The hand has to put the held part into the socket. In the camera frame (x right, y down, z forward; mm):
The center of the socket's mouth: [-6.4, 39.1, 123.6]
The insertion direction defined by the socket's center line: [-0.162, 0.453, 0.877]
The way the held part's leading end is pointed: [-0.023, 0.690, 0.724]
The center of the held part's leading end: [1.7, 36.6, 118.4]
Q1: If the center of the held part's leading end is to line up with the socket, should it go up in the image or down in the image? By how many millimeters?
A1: 0.2 mm up
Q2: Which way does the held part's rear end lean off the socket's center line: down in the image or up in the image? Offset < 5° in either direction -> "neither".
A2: up
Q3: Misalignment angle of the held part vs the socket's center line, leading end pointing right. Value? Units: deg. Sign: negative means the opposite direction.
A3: 8
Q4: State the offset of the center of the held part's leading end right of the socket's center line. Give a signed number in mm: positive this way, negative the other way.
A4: 7.0
